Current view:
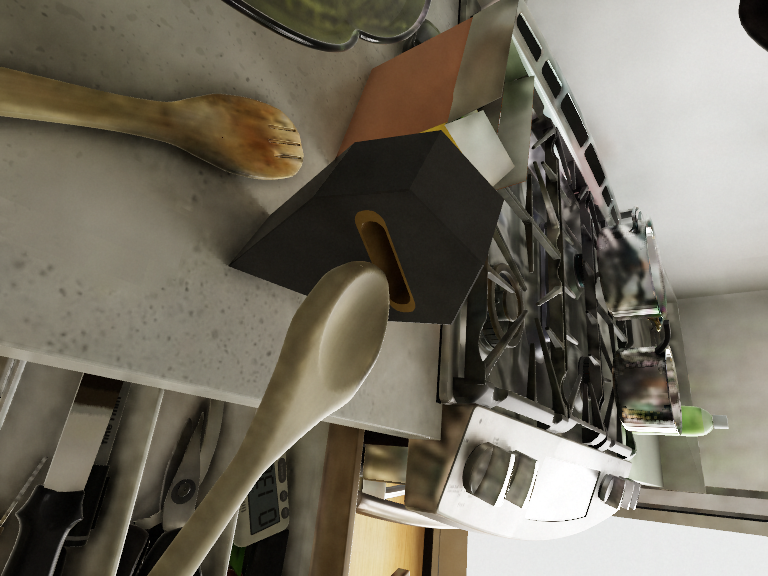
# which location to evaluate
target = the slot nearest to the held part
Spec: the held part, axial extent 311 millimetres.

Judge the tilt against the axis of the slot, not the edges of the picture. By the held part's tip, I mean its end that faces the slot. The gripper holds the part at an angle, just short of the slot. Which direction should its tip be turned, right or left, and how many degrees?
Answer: Left, 6 degrees
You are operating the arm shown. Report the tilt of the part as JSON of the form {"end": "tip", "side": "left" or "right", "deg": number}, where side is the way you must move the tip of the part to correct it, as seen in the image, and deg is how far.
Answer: {"end": "tip", "side": "left", "deg": 6}
